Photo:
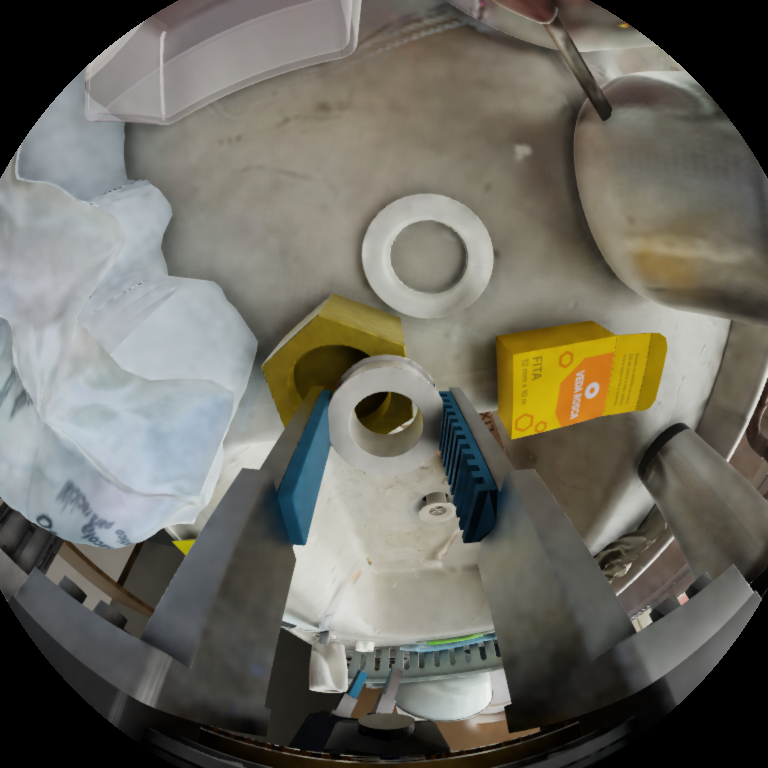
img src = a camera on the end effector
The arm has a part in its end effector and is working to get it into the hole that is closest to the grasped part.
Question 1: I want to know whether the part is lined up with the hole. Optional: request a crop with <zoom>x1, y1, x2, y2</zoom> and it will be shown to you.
<zoom>170, 200, 530, 560</zoom>
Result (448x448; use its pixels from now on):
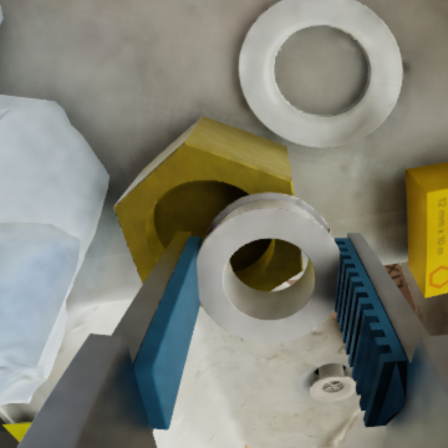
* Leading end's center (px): [268, 256]
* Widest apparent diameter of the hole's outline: 130 px
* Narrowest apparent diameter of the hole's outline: 110 px
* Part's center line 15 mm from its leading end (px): [269, 280]
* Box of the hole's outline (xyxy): [145, 180, 274, 291]
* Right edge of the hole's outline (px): [274, 248]
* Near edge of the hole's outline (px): [213, 180]
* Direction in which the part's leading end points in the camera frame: [0.00, -0.33, 0.95]
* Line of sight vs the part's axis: 23°
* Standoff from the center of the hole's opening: 4.0 mm
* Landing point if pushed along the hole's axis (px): [268, 248]
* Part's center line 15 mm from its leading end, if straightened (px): [269, 290]

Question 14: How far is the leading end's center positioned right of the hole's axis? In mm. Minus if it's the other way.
17.3

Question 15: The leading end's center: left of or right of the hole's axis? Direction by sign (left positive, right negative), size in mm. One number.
-17.3

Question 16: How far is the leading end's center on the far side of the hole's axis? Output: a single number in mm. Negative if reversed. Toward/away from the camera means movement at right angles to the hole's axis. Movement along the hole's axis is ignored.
0.0

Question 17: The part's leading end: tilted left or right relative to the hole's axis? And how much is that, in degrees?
Right, 1°

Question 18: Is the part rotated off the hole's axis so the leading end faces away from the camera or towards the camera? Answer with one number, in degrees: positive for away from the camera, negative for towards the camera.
11

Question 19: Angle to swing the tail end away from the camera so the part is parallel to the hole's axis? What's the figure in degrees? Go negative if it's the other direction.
11
